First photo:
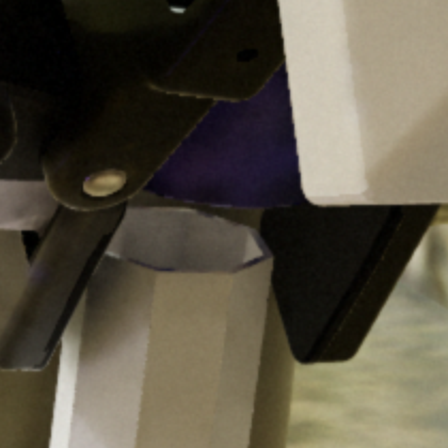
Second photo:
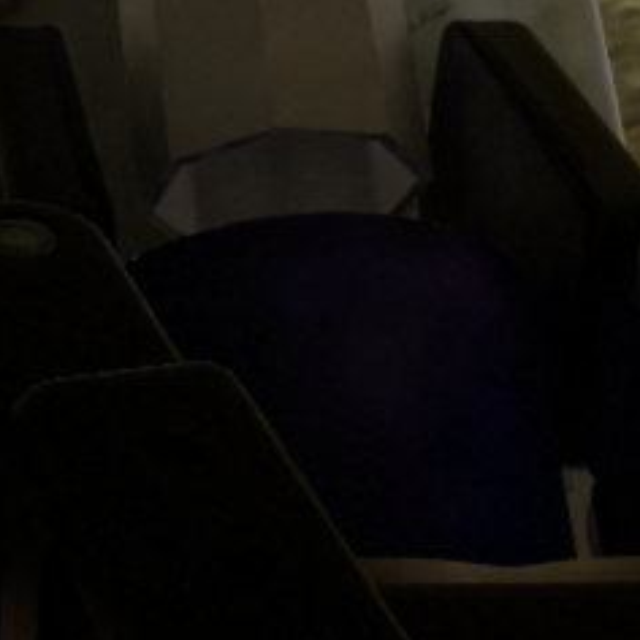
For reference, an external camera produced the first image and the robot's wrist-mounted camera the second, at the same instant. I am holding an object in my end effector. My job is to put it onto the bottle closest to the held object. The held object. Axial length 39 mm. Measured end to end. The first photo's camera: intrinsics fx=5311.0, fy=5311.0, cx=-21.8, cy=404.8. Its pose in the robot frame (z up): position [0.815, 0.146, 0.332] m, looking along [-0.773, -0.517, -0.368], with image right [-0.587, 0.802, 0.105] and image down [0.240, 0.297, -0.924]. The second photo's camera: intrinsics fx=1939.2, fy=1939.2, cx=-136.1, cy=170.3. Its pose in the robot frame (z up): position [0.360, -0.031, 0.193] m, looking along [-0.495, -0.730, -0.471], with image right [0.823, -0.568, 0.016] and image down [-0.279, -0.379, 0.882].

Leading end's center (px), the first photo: (200, 147)
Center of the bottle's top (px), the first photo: (175, 239)
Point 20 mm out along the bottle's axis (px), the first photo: (195, 79)
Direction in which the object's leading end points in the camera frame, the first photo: [-0.15, 0.89, 0.43]
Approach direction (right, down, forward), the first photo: [-0.11, 0.92, 0.37]
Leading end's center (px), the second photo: (293, 324)
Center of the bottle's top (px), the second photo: (283, 196)
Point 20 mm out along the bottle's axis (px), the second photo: (314, 426)
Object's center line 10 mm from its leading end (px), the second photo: (308, 441)
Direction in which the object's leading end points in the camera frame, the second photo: [0.00, -0.84, 0.54]
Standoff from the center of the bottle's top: 12.2 mm
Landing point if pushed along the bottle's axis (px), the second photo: (275, 186)
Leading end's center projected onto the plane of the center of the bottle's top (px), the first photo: (188, 244)

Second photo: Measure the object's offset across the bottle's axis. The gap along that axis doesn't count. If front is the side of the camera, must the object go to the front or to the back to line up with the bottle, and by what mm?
To the back, 2.0 mm.

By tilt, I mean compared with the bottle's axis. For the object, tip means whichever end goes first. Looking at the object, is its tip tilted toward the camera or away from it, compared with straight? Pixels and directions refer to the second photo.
away

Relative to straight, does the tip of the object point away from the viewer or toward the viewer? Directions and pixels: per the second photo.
away
